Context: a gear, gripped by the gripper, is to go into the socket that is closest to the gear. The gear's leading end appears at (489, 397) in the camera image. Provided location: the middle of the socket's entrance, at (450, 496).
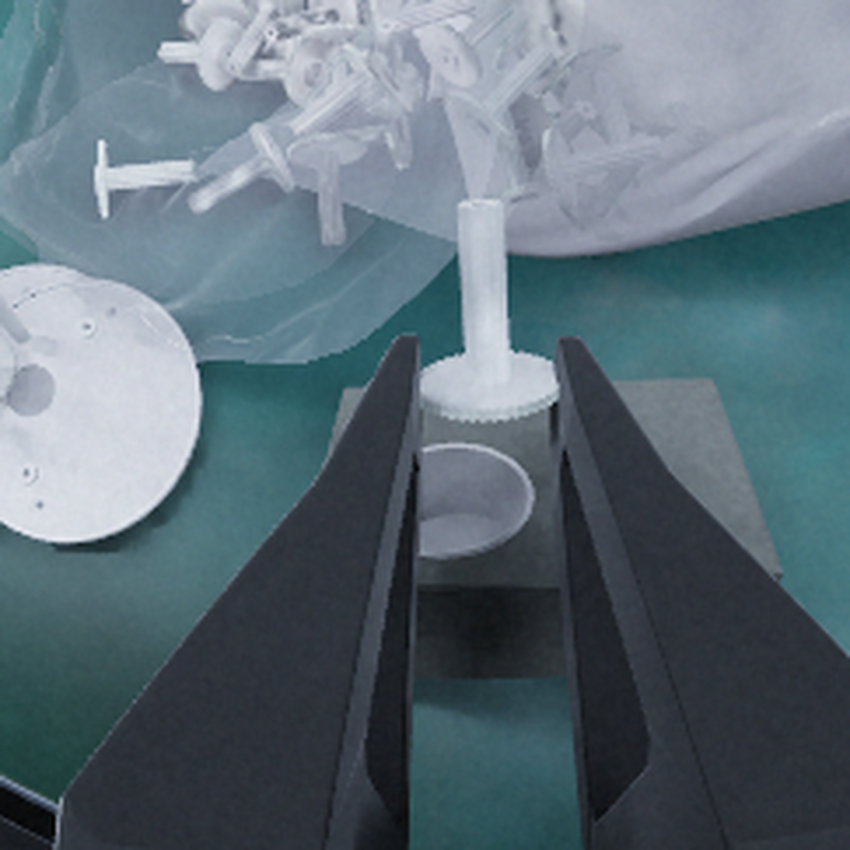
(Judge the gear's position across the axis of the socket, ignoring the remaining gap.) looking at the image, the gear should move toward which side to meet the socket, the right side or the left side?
the left side

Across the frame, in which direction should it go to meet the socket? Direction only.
left

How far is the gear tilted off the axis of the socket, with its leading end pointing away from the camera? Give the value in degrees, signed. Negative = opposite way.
-11

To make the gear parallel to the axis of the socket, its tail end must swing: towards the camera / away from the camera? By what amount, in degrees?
towards, 11°

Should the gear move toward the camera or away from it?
away

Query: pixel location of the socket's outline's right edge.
(526, 490)

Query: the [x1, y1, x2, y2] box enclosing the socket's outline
[374, 447, 527, 552]

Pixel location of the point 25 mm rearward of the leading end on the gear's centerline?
(480, 221)

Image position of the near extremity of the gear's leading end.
(493, 431)

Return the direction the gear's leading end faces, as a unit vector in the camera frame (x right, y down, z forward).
[0.02, 0.89, 0.45]

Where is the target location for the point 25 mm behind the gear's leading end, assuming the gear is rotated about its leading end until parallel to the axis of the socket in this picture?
(483, 233)

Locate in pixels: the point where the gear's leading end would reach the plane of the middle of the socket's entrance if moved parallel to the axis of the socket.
(495, 518)

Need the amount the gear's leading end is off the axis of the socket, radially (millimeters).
9.2 mm
